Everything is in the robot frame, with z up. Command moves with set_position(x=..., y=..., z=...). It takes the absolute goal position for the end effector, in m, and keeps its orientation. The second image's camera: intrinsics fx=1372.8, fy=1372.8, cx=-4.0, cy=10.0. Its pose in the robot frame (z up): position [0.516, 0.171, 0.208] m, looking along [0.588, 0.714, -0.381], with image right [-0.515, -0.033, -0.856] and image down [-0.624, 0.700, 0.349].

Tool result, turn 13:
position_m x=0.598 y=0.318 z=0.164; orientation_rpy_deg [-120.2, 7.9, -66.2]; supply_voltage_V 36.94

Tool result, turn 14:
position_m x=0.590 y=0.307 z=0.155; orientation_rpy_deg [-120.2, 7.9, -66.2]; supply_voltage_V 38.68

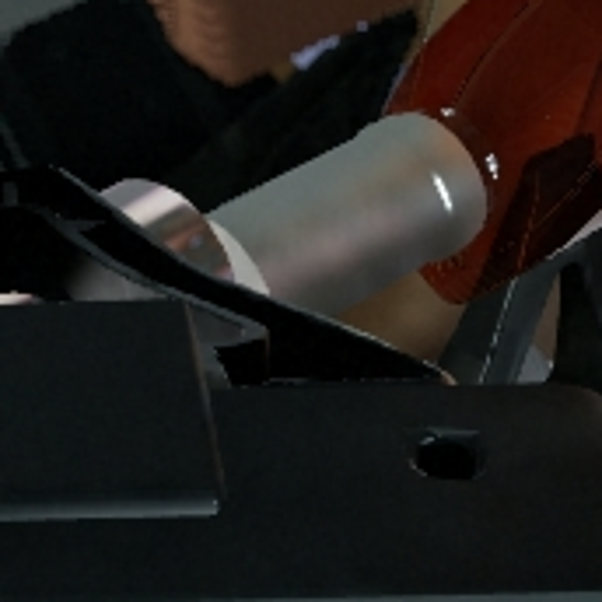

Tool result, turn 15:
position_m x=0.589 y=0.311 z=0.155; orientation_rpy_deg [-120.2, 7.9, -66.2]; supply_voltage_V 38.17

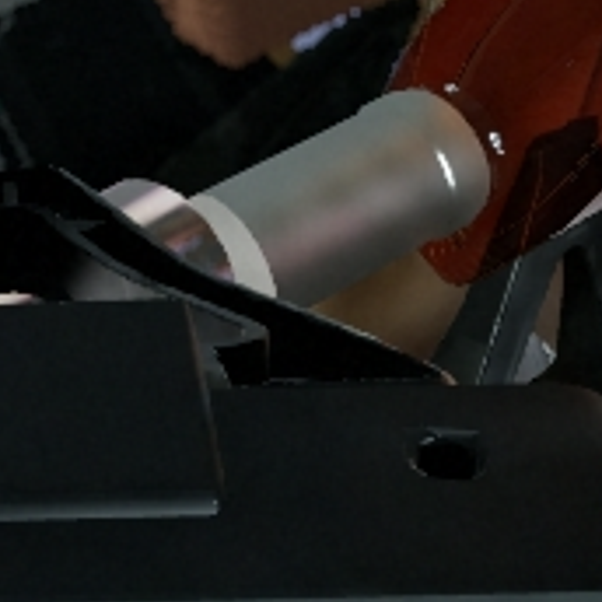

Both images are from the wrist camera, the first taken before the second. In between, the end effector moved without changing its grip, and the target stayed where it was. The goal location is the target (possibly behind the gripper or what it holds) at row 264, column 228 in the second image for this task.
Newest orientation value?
[-120.2, 7.9, -66.2]
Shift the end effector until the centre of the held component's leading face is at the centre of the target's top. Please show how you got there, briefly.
Now at x=0.589 y=0.311 z=0.155
Move by x=-0.005 y=-0.002 z=-0.006
x: 0.589 - 0.005 = 0.584
y: 0.311 - 0.002 = 0.309
z: 0.155 - 0.006 = 0.149
Answer: set_position(x=0.584, y=0.309, z=0.149)
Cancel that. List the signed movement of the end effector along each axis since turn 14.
x=-0.001 y=0.004 z=0.000
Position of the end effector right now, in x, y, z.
x=0.589 y=0.311 z=0.155
